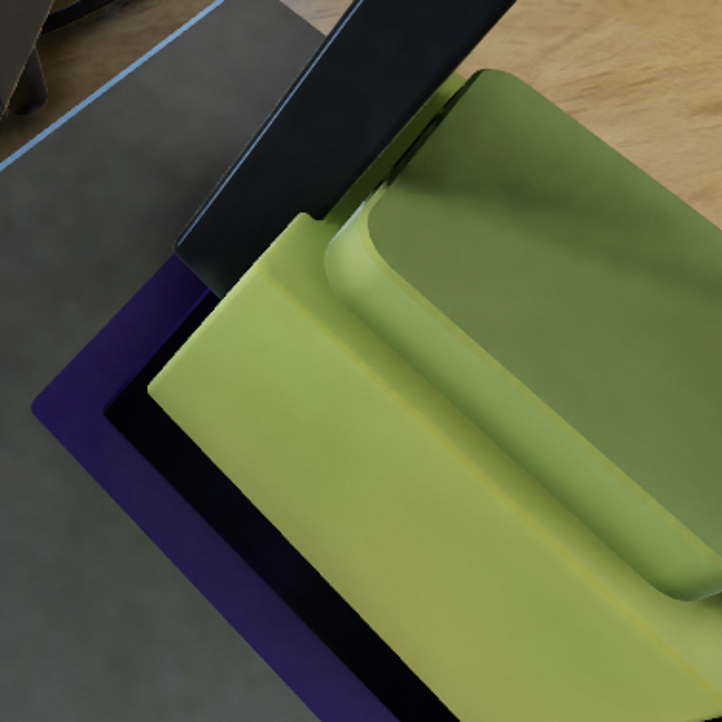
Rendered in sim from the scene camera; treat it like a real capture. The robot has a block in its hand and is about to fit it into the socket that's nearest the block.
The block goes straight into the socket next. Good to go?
Yes. It's lined up and straight, so guide it straight in.
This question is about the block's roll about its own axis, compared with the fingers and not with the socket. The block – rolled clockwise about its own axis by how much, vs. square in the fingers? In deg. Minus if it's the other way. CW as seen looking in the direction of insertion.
0
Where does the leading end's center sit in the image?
(400, 415)
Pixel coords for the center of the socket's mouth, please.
(393, 427)
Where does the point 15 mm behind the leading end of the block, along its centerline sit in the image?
(514, 331)
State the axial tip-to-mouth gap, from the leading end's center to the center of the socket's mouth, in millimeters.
1.6
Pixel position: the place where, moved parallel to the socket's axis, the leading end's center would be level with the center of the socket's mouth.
(389, 423)
